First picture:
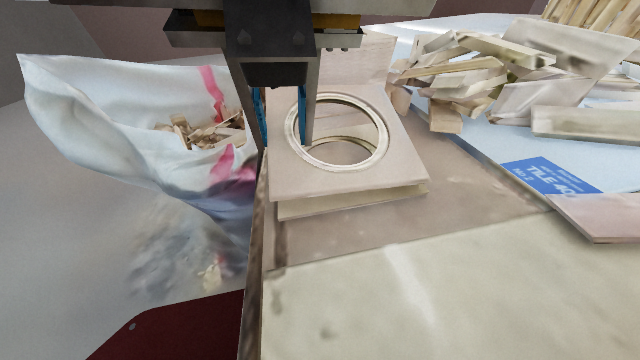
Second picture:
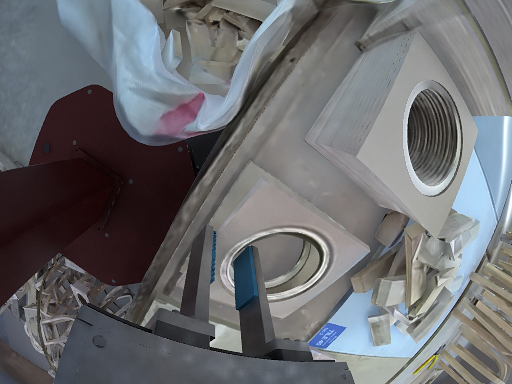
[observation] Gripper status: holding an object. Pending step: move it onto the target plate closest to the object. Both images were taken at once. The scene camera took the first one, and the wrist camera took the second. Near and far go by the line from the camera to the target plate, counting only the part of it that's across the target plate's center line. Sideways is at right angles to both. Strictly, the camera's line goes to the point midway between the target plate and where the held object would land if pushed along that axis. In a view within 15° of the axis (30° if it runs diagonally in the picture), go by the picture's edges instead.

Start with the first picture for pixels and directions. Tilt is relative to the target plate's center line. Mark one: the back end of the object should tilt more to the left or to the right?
left
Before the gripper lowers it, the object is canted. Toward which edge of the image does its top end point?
Right
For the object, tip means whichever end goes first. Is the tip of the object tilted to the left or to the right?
The tip is tilted to the left.
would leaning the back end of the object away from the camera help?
yes
